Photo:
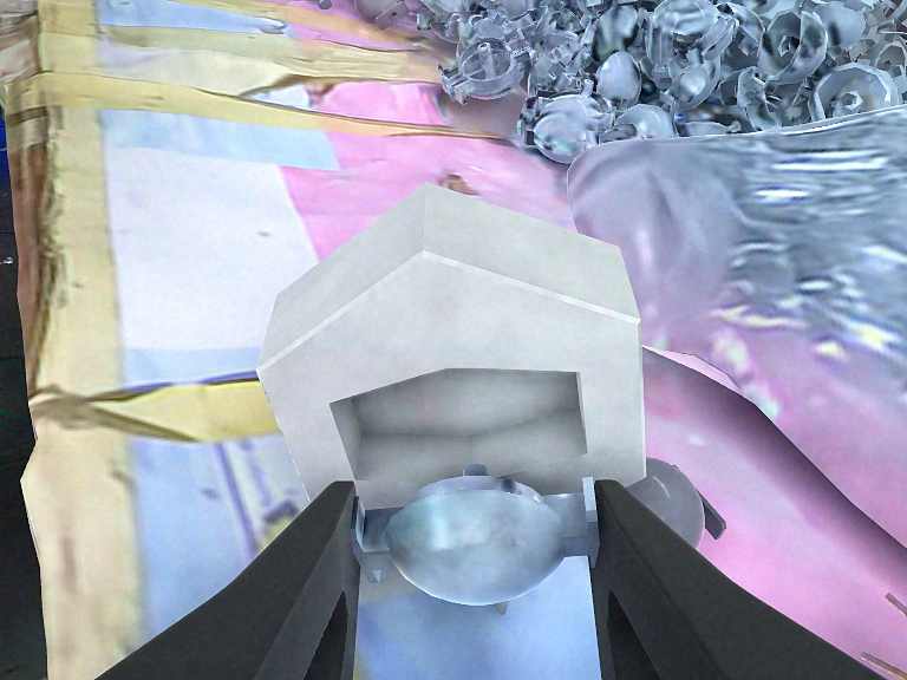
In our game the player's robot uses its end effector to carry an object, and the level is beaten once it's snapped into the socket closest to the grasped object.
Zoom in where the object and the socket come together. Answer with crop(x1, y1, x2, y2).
crop(270, 200, 750, 680)
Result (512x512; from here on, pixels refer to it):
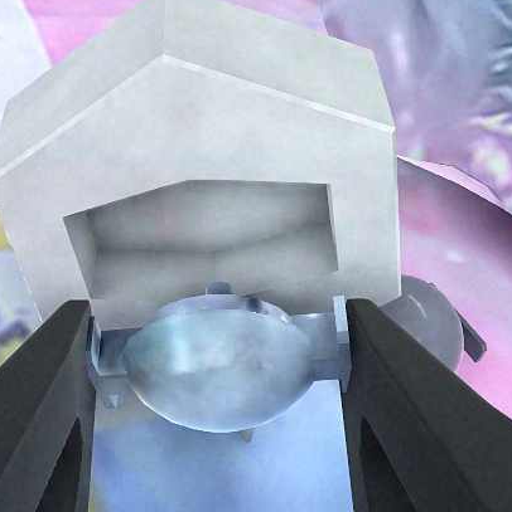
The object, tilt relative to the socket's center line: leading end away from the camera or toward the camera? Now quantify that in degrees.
Toward, 9°
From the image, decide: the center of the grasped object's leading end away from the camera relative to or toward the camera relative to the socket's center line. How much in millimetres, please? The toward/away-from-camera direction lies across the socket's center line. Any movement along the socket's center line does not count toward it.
Away, 6 mm
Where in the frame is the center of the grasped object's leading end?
(219, 288)
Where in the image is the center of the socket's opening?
(204, 244)
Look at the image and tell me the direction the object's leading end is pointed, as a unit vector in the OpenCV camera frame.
[0.01, -0.73, 0.68]
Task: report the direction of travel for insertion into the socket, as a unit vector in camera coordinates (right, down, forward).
[0.00, -0.62, 0.79]
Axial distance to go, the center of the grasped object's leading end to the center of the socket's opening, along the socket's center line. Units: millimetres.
2 mm
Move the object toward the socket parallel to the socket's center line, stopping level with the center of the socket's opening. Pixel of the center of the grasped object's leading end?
(219, 277)
